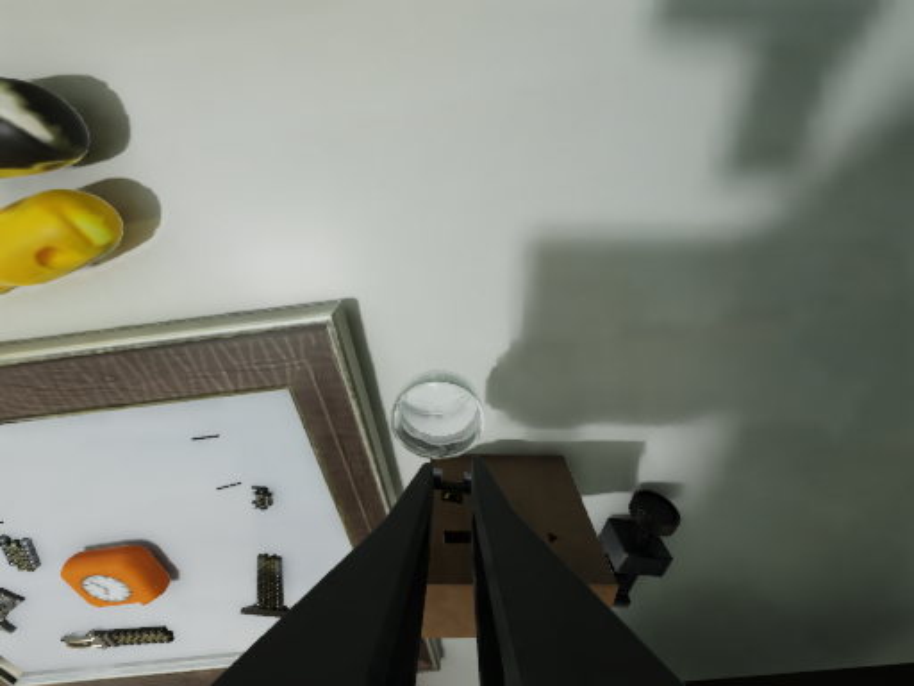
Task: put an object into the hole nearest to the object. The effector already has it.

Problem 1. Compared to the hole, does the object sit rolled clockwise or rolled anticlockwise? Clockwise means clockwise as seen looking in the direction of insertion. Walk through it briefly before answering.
Across its leading end, its midline runs from (441, 499) to (462, 502)
Matched to the hole, that would run from (441, 501) to (462, 501)
So it's rolled about 10° clockwise
Final answer: Clockwise

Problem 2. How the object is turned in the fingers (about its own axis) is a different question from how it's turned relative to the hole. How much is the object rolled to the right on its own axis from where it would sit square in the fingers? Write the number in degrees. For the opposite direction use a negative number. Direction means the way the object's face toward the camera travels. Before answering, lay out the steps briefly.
Across its leading end, its midline runs from (441, 499) to (462, 502)
Square in the fingers, that would run from (441, 501) to (462, 501)
So it's rolled about 9° to the left
Final answer: -9

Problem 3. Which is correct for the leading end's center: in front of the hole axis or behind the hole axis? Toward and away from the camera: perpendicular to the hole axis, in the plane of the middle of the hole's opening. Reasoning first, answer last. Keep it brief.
Leading end at (452, 501), hole at (465, 537)
Gap along the axis ≈ 19.6 mm
Pushed straight in, it lands at (451, 541)
Its miss has a component of 4.8 px toward the viewer
Scale that way ≈ 2.65 px/mm
Offset = 4.8 / 2.65 = 1.8 mm
Final answer: In front
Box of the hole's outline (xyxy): [443, 530, 487, 543]
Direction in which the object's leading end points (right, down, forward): [-0.01, 0.92, 0.40]
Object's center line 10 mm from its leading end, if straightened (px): (452, 478)
